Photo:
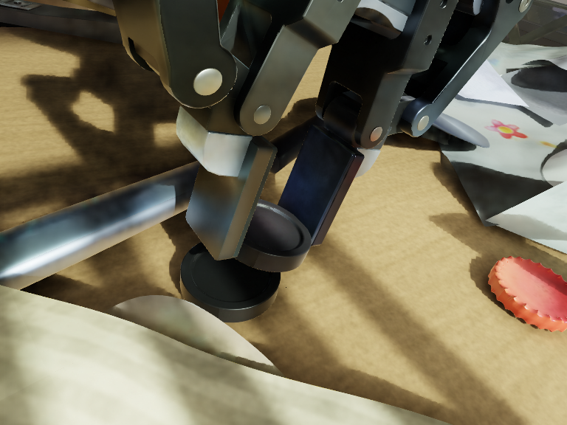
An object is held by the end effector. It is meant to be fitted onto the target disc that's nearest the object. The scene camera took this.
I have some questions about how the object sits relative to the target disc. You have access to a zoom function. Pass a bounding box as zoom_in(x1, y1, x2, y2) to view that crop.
zoom_in(80, 120, 360, 400)
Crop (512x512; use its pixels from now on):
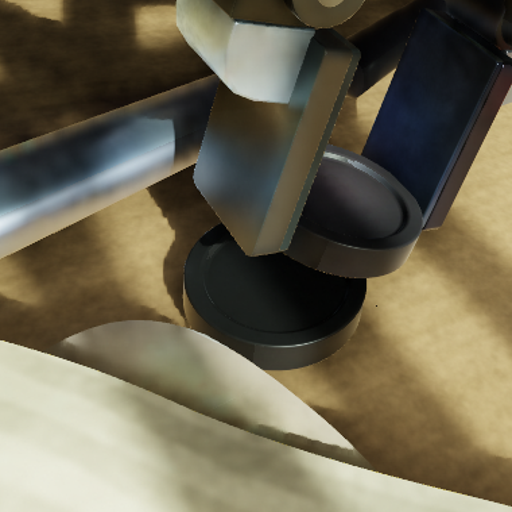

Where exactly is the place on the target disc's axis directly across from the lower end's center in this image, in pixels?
(280, 248)

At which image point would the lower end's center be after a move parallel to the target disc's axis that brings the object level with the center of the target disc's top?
(324, 241)

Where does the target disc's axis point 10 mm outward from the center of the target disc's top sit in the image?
(283, 230)

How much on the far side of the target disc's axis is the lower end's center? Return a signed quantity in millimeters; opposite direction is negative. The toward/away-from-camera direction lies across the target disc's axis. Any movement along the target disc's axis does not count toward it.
9.4

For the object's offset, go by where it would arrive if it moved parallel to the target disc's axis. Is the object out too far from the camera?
Yes

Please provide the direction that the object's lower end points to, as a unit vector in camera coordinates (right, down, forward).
[-0.37, 0.81, 0.46]

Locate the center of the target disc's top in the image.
(277, 272)

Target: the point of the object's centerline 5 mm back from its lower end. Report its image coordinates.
(338, 197)

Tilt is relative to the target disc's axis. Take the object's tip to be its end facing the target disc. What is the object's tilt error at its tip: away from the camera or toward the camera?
The tip is off by 8° toward the camera.

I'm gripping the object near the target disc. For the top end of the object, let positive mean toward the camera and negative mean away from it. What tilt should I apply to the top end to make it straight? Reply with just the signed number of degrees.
8

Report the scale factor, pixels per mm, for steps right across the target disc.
5.7

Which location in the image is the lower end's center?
(328, 218)

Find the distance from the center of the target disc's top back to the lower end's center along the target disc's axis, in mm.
5.8
